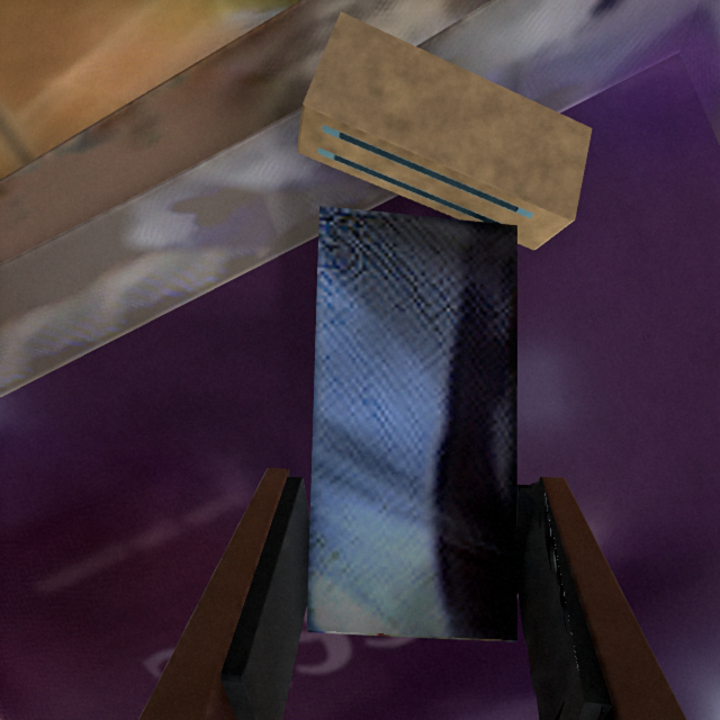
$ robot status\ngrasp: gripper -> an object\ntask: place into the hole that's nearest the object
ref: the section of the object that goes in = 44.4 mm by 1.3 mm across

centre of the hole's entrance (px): x=430, y=173
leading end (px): x=419, y=213
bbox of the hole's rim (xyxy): [339, 132, 515, 212]
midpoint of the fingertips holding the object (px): x=410, y=525
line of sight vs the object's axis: 63 degrees
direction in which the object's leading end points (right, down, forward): [0.04, -0.99, 0.16]
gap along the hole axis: 11.5 mm
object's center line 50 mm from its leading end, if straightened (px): x=354, y=430
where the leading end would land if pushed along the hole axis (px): x=432, y=171
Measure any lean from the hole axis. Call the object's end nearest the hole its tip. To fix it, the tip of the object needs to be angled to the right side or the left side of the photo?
It needs to be angled to the right side.
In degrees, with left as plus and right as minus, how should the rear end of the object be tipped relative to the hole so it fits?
+15°
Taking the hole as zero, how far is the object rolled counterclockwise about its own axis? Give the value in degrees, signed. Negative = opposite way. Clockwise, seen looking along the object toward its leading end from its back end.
8
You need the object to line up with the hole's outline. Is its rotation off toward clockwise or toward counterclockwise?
It's off toward counterclockwise.
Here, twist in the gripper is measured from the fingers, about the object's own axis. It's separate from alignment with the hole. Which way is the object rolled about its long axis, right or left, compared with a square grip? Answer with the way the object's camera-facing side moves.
right
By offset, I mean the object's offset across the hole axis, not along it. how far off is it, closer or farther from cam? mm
closer, 0.6 mm
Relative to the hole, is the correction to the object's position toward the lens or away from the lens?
Away from the lens
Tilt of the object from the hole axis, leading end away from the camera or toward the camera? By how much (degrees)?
toward, 6 degrees
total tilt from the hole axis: 16 degrees
